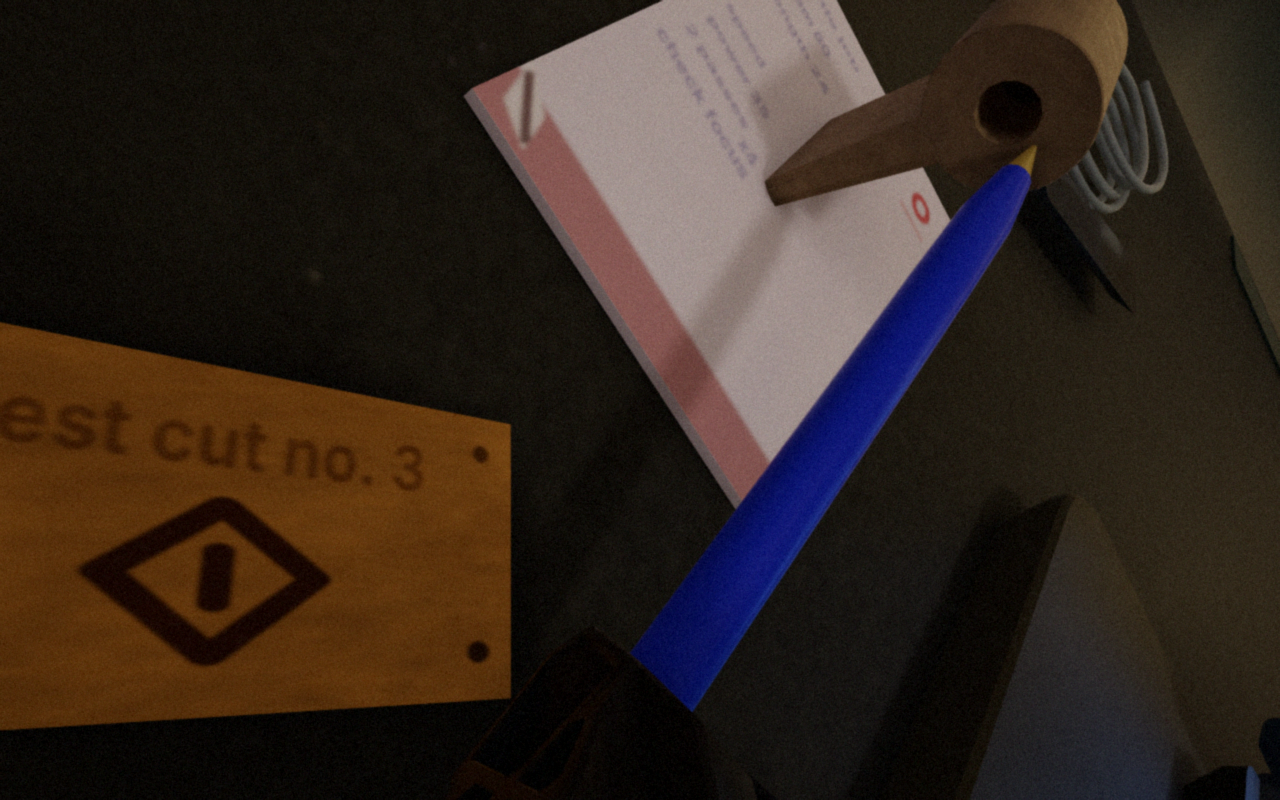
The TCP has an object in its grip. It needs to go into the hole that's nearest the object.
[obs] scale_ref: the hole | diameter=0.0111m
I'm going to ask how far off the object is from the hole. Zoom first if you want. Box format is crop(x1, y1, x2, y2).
crop(900, 30, 1110, 240)
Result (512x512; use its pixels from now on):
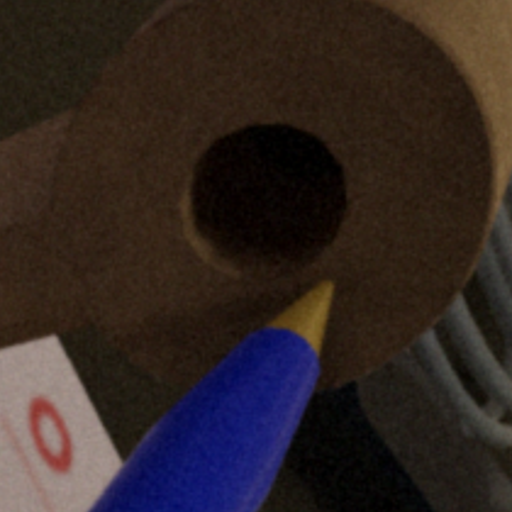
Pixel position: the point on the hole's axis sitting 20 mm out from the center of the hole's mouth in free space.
[202, 299]
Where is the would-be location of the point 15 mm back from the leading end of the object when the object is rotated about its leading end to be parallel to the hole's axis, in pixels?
[288, 362]
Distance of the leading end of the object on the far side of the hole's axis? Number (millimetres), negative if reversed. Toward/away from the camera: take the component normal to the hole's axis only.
3.3
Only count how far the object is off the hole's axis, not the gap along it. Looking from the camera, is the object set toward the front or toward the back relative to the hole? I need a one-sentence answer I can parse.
It is set toward the back.
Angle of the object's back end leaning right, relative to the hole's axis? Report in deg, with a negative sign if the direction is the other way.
-4
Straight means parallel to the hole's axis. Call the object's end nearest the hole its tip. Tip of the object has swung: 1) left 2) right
2
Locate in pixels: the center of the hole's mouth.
[262, 203]
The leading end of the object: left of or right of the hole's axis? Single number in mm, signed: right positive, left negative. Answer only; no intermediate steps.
6.7
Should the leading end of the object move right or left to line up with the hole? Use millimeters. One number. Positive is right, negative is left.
-6.7
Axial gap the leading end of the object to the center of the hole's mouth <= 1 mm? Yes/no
yes
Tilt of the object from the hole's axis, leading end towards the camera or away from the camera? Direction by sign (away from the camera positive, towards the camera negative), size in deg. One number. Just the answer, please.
-13
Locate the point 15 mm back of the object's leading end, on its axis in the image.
[248, 398]
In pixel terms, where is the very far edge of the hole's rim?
[223, 275]
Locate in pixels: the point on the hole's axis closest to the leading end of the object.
[260, 206]
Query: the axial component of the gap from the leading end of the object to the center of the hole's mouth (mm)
0.5
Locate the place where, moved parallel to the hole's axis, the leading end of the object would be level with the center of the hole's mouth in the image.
[328, 284]
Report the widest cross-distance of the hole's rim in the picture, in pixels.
172
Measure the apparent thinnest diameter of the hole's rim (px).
152
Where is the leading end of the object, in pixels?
[327, 286]
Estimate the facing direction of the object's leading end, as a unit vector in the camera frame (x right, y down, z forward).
[0.58, -0.65, 0.50]
